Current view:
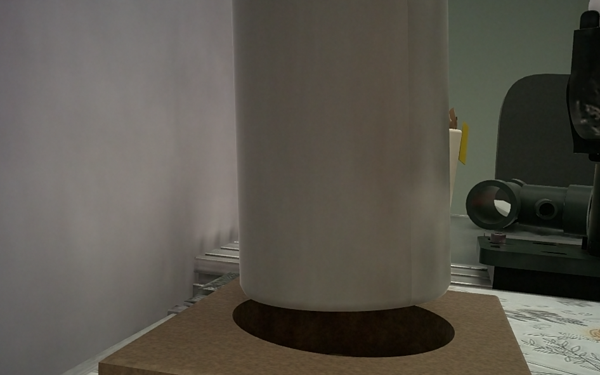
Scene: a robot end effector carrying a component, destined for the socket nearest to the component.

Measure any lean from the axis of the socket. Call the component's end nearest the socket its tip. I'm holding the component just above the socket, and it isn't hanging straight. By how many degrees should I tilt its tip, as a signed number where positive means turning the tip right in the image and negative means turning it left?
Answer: -5°
